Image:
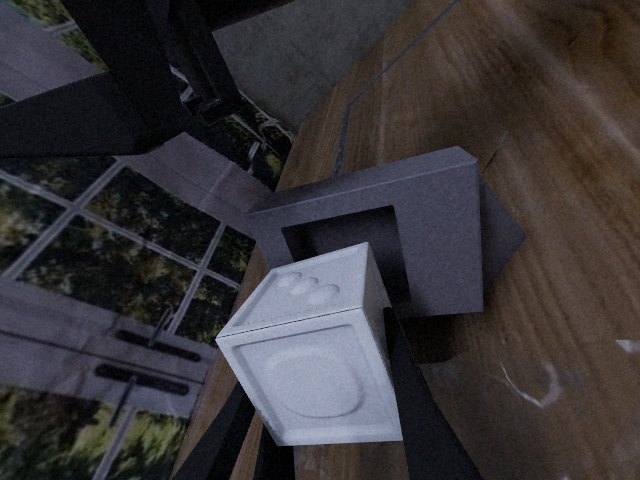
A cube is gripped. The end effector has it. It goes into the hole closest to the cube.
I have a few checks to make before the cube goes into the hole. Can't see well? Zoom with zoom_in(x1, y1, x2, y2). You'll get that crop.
zoom_in(160, 130, 500, 470)
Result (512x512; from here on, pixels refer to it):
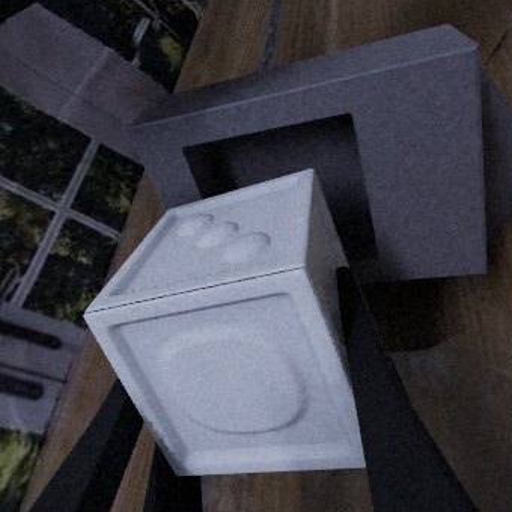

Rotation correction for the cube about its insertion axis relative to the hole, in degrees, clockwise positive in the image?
+6

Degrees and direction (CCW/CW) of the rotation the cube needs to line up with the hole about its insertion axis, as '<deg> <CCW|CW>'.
6 CW

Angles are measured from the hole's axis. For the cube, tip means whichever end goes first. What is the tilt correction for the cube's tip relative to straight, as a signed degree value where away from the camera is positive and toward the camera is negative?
-9°

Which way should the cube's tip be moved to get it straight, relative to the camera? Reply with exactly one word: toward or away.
toward

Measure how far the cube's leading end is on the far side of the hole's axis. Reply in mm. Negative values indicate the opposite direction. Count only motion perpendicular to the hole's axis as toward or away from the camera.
19.5

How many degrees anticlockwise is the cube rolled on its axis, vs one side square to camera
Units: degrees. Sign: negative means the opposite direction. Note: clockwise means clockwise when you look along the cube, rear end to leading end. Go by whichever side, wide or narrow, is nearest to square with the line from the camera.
33

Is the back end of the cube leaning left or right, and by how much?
Left, 2°

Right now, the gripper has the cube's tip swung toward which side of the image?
Right

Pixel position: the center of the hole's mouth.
(282, 203)

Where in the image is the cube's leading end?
(264, 256)

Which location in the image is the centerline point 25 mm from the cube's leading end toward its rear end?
(251, 305)

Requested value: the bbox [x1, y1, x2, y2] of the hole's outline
[181, 112, 379, 271]

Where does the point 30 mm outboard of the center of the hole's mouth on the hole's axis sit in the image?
(272, 268)

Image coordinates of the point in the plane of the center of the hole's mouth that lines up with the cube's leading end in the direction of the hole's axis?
(266, 246)

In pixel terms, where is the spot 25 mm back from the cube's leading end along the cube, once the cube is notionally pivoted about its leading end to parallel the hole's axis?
(253, 315)

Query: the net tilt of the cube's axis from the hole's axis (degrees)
9
